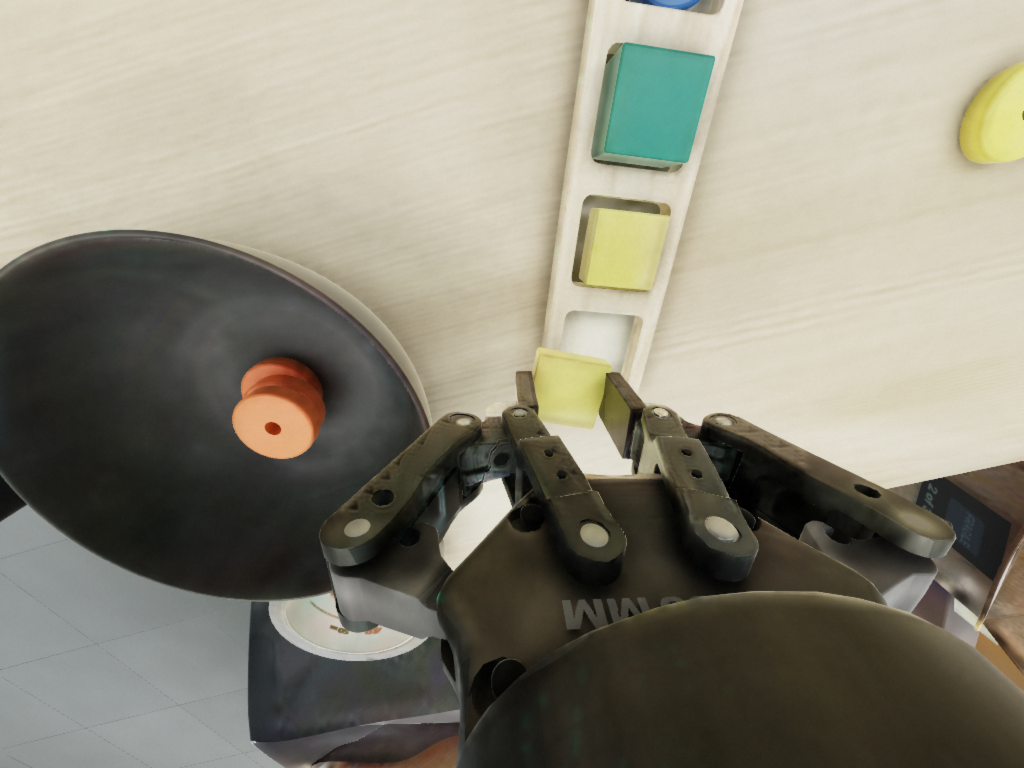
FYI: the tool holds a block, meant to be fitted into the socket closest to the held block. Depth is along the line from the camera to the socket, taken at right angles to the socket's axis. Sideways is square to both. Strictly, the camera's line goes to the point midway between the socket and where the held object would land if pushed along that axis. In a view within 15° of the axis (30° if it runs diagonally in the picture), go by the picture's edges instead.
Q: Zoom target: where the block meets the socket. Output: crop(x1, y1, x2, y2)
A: crop(450, 250, 700, 500)
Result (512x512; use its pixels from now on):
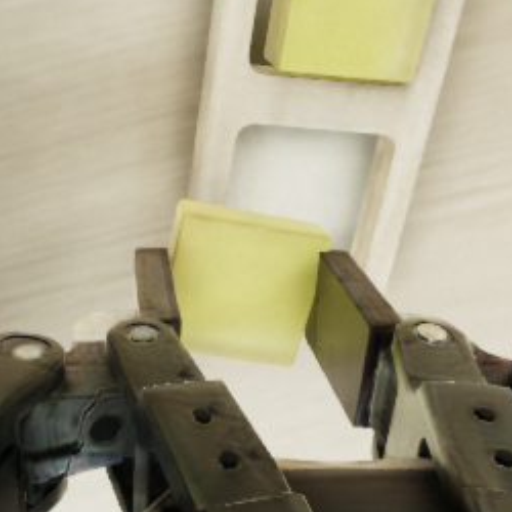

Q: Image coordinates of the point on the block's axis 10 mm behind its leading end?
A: (240, 293)

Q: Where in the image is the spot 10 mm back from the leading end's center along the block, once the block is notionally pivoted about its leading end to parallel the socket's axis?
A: (240, 295)

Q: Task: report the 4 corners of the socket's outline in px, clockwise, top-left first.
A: (237, 122), (399, 135), (362, 281), (213, 271)

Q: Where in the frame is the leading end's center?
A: (232, 275)

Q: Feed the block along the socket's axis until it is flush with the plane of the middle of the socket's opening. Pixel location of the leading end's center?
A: (218, 238)

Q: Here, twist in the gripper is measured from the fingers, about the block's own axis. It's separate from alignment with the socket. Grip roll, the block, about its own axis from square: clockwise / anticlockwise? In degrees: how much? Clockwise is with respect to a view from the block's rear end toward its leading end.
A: 9.9° clockwise

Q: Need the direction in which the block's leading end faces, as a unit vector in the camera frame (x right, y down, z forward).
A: [-0.03, -0.40, 0.92]

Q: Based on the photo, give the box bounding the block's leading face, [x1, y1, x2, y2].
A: [149, 197, 321, 346]

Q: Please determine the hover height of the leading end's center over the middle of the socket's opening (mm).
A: 21

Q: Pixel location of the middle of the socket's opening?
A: (303, 206)

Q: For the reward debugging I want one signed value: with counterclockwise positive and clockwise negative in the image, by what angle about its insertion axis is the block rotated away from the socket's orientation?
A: -5.6°
